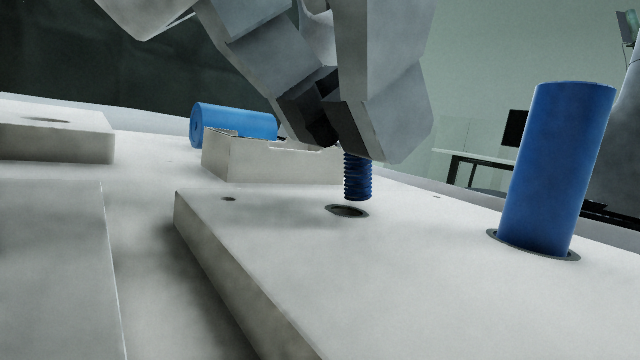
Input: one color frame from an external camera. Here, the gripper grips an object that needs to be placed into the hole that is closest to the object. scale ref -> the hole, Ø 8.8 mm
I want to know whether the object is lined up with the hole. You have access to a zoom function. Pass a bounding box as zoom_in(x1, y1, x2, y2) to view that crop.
zoom_in(300, 150, 400, 250)
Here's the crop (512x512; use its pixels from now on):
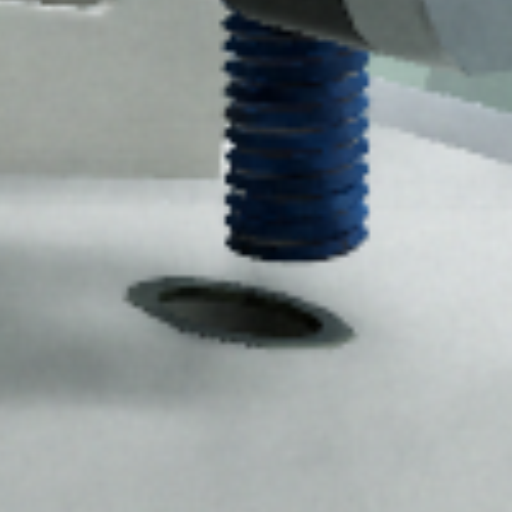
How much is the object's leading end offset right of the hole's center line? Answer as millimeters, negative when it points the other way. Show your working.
Bottom at (296, 239), hole at (239, 311)
Gap along the axis ≈ 3.0 mm
Pushed straight in, it lands at (286, 289)
Its miss has a component of 42.7 px right
Scale that way ≈ 18.11 px/mm
Offset = 42.7 / 18.11 = 2.4 mm
Answer: 2.4
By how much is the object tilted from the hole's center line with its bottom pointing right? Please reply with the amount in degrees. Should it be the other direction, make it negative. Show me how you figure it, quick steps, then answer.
Bottom at (296, 239)
10 mm back along its center line: (295, 69)
If it were straight, that would be at (327, 68)
The difference has a component of 30.8 px left
At about 18.0 px/mm, that's 30.8 / 18.0 = 1.7 mm
Its back end leans asin(1.7 / 10) = 10° that way, so its bottom points right
Answer: 10
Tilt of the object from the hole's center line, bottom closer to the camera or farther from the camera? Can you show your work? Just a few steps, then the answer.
If it were straight, the object would be seen about 78° from end-on
It's seen about 71° from end-on
Its back end leans 78 - 71 = 7° closer to the camera, so its bottom points farther from the camera
Answer: farther
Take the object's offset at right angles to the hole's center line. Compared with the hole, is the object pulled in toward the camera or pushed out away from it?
Pushed out
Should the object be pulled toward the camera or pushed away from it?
pulled
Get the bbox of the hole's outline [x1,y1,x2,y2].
[157, 287, 322, 338]
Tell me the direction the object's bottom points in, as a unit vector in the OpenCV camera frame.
[0.03, 0.96, 0.28]
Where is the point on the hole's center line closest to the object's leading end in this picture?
(249, 258)
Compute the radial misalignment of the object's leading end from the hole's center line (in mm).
7.5
